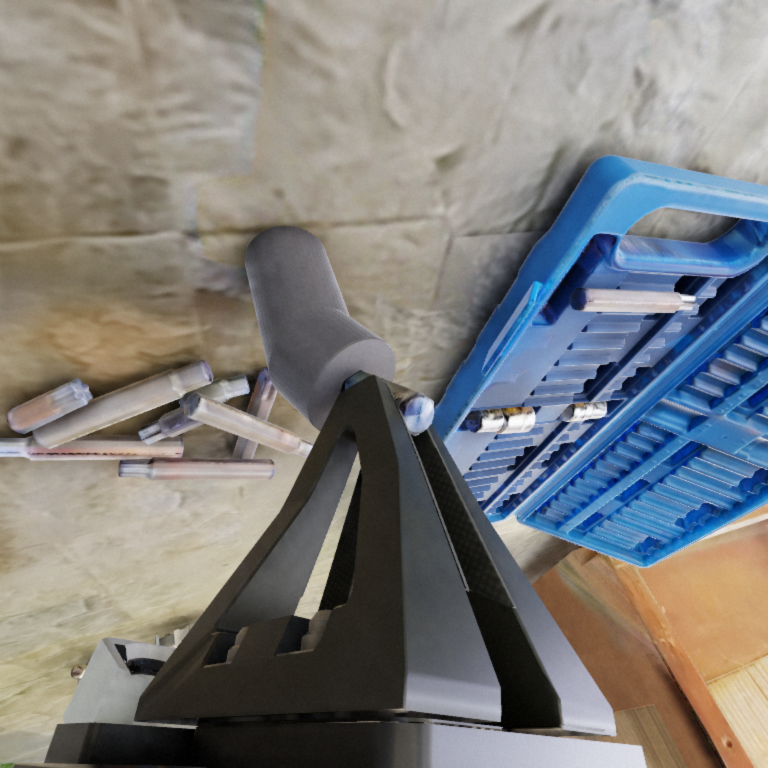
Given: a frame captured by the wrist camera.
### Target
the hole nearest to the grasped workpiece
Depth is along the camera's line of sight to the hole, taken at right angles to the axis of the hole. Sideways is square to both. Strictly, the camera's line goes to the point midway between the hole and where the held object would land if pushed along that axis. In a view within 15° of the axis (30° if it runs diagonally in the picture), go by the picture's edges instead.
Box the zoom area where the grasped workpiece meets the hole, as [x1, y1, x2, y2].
[290, 330, 460, 500]
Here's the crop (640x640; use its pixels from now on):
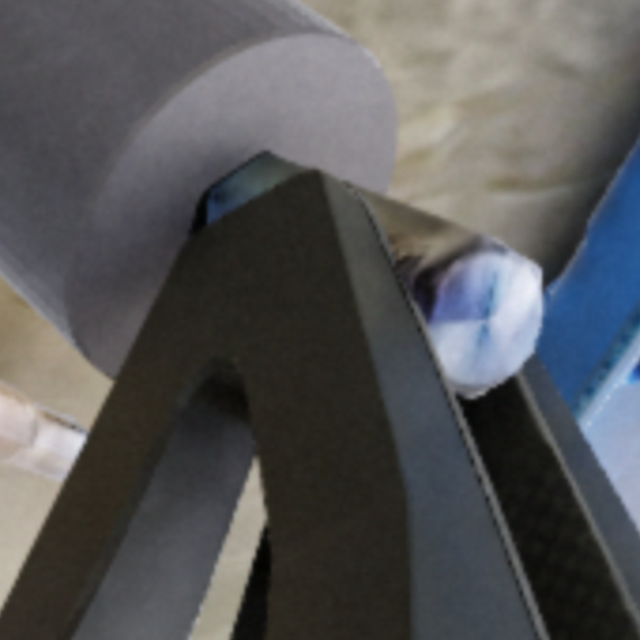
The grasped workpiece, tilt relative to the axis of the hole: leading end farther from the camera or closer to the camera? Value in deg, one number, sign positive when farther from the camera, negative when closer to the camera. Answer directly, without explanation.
+22
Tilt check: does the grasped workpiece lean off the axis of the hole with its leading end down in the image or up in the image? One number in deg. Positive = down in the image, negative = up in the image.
+8
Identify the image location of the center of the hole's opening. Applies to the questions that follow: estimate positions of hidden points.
(244, 218)
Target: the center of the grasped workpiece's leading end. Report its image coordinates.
(259, 221)
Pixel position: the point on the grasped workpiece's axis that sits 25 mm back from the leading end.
(442, 302)
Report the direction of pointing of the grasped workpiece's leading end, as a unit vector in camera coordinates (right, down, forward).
[-0.53, -0.21, 0.82]
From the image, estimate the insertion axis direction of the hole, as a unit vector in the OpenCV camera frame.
[-0.65, -0.50, 0.57]
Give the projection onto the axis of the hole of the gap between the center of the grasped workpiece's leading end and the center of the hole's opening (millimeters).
1.9 mm
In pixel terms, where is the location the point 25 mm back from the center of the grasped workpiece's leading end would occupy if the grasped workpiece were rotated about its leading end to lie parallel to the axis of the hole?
(482, 403)
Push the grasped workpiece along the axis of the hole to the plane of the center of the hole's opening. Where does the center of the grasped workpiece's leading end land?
(245, 209)
